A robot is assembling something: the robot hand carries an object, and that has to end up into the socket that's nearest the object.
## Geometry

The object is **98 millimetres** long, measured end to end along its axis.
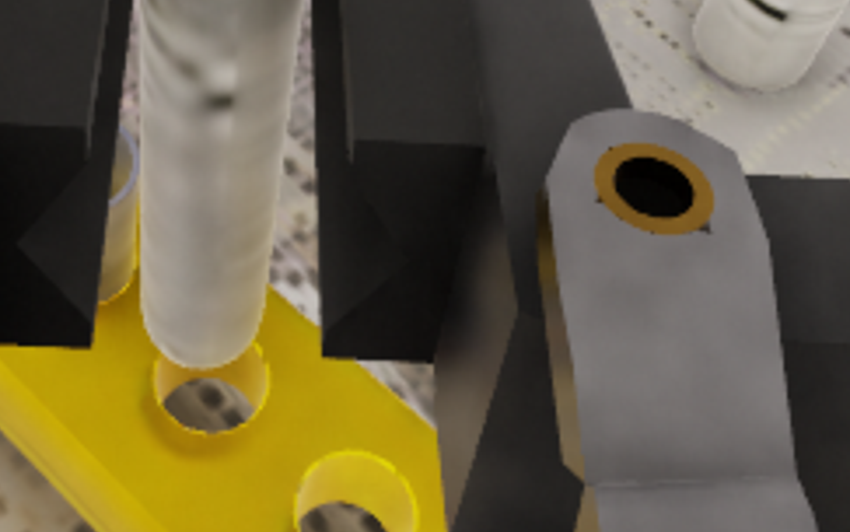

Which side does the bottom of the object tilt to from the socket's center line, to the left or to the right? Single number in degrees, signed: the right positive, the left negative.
0.7
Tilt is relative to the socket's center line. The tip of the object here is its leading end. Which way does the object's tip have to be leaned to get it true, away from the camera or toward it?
Away
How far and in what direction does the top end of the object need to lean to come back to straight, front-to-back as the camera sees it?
3.7° toward the camera
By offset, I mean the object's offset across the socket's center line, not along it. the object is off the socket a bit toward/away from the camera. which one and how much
toward, 3 mm
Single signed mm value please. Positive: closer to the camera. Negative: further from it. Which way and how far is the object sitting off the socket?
3
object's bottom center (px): (201, 328)
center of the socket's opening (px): (211, 376)
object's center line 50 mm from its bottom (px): (216, 81)
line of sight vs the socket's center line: 24.8°
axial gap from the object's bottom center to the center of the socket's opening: 20 mm
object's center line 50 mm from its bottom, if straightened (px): (219, 106)
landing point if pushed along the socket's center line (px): (195, 392)
